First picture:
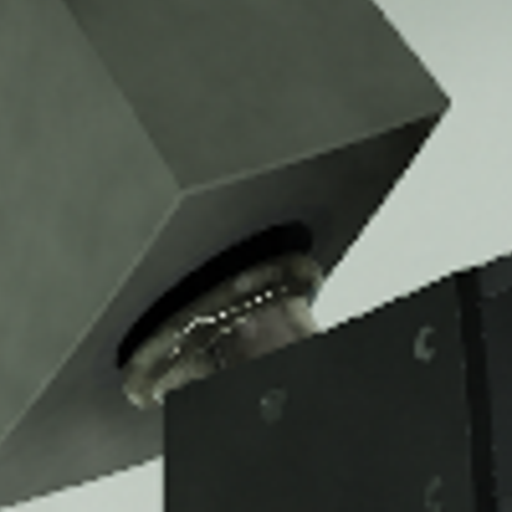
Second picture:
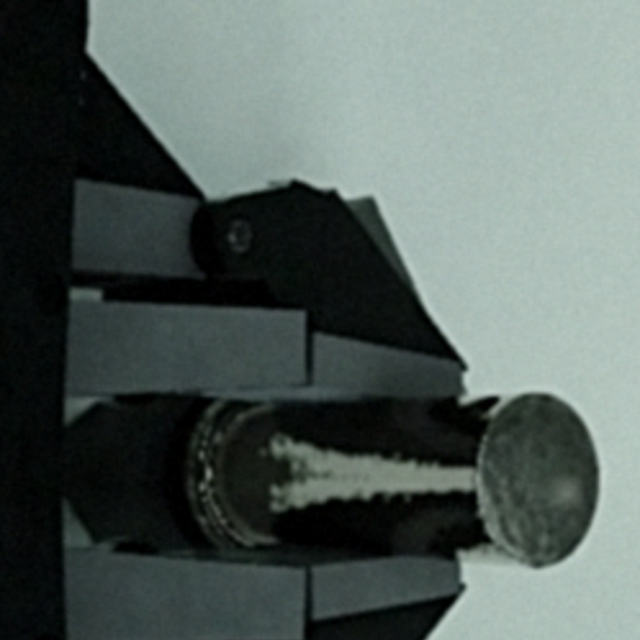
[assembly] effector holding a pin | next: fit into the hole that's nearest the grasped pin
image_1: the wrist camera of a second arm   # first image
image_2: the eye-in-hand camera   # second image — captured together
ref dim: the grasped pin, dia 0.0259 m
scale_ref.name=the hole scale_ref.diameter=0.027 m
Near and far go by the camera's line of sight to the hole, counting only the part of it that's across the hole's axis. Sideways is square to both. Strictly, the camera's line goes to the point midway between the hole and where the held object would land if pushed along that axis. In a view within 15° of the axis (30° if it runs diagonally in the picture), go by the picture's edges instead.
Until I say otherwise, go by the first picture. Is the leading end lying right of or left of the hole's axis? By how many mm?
left, 1.0 mm
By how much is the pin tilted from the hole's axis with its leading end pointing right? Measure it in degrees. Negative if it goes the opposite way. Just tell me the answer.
2
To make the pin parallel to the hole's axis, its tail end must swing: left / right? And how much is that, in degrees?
right, 2°
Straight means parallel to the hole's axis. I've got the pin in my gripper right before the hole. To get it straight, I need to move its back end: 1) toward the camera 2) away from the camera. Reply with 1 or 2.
1
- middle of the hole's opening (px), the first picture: (216,301)
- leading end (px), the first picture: (215,317)
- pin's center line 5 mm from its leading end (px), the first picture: (232,350)
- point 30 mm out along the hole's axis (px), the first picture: (324,500)
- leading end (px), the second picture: (252,473)
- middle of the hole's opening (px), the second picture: (242,474)
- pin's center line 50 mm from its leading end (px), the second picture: (459,478)
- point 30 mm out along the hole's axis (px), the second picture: (342,490)
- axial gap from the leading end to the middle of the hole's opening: 1.6 mm
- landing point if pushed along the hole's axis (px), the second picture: (247,472)
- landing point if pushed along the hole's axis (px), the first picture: (210,307)
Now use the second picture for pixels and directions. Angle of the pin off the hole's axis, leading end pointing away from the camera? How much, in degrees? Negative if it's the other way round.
-2
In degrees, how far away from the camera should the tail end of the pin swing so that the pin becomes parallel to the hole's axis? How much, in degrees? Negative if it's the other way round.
-2
